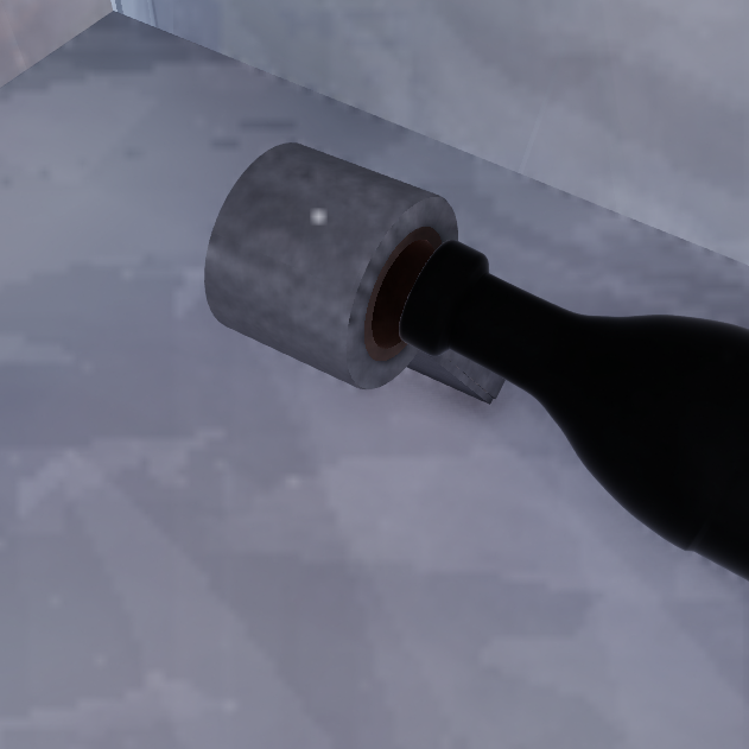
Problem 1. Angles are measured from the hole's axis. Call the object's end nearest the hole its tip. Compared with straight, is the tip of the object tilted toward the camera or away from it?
The tip is tilted 12° toward the camera.
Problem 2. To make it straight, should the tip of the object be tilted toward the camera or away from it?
The tip should be tilted 12° away from the camera.
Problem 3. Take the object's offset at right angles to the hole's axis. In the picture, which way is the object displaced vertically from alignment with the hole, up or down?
Up
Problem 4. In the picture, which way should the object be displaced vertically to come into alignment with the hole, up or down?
Down
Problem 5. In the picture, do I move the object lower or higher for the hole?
Move it lower in the picture.
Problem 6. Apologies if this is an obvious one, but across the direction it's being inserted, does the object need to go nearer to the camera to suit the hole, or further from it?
further
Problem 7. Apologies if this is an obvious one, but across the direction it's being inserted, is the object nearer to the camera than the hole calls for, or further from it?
nearer
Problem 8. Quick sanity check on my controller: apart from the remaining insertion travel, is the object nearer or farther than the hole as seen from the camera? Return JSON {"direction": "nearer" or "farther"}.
{"direction": "nearer"}
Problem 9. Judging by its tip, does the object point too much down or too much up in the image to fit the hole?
up
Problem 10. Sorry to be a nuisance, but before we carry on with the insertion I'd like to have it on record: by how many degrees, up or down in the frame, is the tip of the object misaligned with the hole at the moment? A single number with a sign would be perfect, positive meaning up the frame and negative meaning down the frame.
+5°
